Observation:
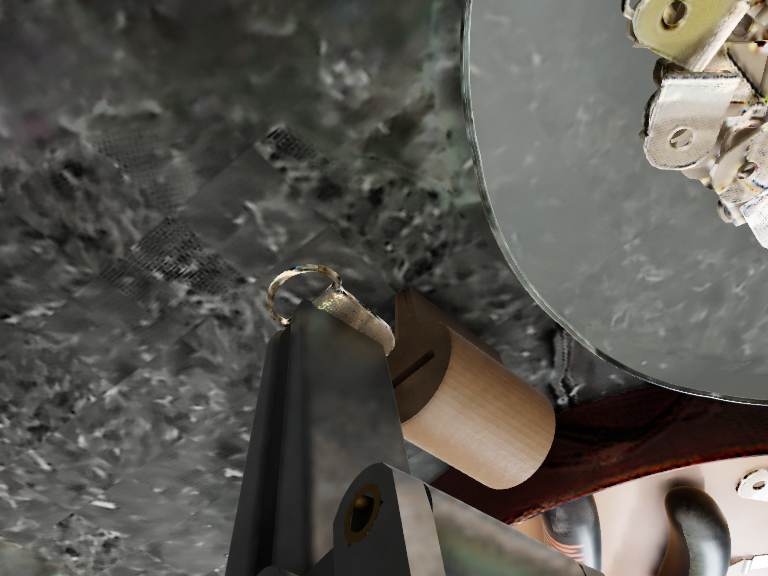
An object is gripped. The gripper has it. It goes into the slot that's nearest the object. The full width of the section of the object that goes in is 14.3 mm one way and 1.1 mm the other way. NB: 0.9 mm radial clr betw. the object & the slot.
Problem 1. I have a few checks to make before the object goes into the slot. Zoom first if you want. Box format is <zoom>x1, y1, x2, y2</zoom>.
<zoom>230, 190, 500, 460</zoom>
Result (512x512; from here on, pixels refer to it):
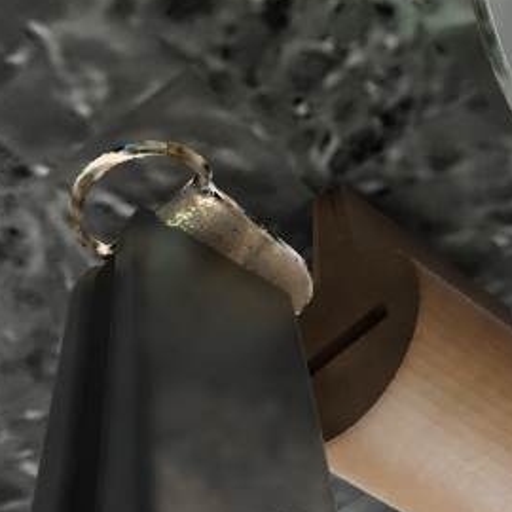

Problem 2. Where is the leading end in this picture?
[289, 318]

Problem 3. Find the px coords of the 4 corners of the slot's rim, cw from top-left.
[293, 372], [386, 298], [388, 315], [294, 389]

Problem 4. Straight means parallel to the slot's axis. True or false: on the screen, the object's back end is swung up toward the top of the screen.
True

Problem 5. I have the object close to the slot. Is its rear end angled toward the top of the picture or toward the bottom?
Top

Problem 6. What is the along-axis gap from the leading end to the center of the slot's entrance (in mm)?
7.8

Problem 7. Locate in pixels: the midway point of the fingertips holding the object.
[183, 308]

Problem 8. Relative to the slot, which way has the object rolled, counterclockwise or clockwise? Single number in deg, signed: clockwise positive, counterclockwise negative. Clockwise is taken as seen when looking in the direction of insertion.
1

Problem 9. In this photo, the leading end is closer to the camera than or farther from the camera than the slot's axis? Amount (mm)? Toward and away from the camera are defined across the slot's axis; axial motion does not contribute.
0.2 mm closer

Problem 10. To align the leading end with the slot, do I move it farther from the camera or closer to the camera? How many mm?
0.2 mm farther

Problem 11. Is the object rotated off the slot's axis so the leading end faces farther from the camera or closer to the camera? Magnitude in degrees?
1 degree closer

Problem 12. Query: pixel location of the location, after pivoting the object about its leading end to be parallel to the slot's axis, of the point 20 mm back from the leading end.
[153, 232]

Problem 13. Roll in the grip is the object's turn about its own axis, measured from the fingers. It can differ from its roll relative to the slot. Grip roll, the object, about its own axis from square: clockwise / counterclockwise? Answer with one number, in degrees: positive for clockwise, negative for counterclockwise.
7

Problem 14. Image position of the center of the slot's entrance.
[339, 344]

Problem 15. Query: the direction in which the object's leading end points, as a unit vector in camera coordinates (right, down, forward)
[0.70, 0.59, 0.41]

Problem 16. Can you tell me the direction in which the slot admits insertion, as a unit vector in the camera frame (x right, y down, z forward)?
[0.74, 0.51, 0.44]

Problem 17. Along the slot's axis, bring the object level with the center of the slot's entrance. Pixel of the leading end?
[337, 349]

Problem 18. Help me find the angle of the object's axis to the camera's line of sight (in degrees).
62
